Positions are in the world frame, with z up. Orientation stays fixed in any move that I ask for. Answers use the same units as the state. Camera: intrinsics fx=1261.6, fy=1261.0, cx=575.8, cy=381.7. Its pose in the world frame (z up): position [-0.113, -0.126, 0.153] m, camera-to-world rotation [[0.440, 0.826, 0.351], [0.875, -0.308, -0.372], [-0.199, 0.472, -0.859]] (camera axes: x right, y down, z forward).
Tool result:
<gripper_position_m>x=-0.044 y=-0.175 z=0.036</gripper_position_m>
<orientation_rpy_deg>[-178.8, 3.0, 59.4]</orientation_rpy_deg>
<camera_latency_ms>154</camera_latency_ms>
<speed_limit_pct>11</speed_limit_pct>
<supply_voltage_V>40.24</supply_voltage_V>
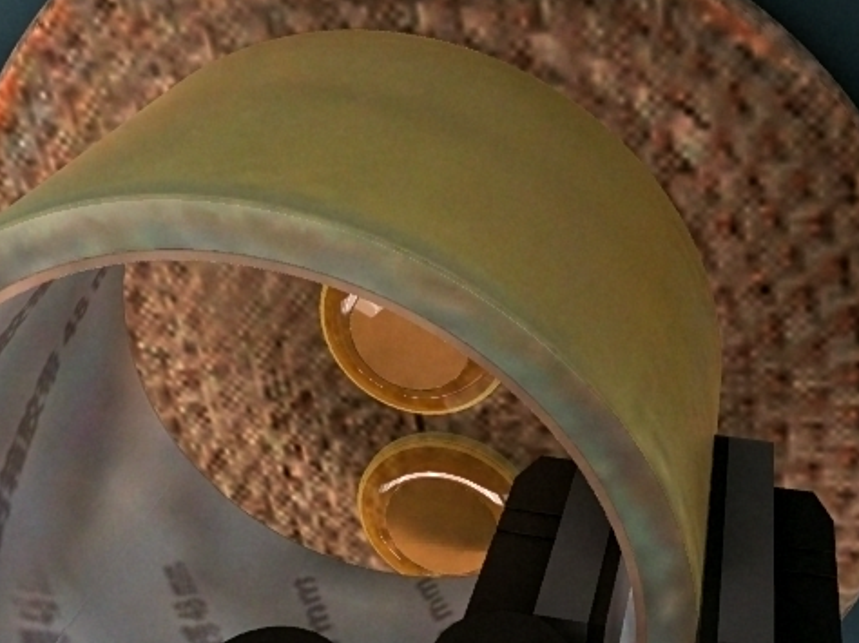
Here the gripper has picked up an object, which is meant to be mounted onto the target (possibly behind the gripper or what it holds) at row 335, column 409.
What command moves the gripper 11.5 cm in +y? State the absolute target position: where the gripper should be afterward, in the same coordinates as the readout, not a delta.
x=-0.044 y=-0.060 z=0.036

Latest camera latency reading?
154 ms

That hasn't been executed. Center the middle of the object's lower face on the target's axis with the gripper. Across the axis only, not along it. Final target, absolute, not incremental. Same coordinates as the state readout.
x=-0.042 y=-0.178 z=0.036
